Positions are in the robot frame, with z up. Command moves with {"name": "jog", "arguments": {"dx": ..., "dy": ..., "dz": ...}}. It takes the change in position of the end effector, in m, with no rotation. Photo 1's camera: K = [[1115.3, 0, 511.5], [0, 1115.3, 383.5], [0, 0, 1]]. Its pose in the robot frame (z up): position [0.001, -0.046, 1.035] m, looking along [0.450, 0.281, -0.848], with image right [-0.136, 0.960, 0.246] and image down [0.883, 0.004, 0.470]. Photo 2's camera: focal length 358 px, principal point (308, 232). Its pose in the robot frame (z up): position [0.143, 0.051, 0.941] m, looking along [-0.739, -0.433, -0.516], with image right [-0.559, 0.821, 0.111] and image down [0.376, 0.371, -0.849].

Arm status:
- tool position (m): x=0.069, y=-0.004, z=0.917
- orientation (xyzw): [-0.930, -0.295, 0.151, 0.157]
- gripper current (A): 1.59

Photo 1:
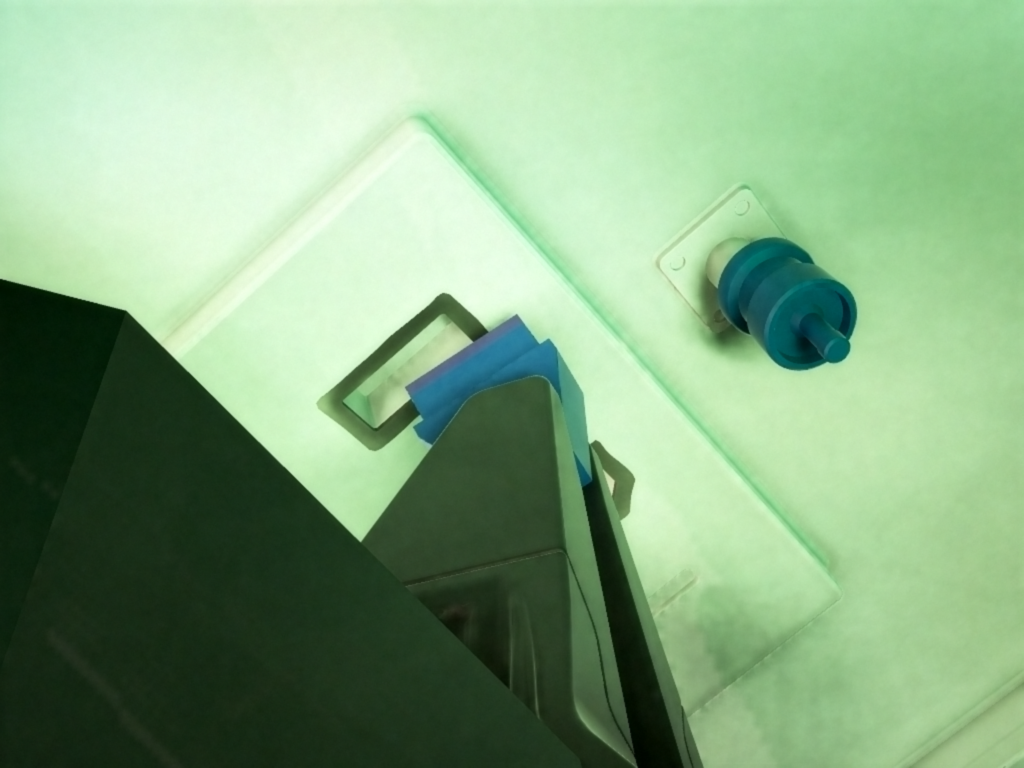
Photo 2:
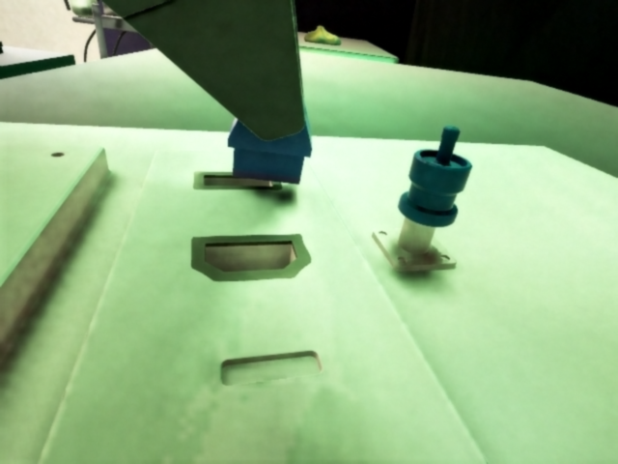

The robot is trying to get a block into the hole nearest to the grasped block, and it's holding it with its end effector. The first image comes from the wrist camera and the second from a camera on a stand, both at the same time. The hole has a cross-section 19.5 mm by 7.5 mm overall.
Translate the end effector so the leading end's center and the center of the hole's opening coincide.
{"name": "jog", "arguments": {"dx": 0.003, "dy": -0.008, "dz": -0.004}}
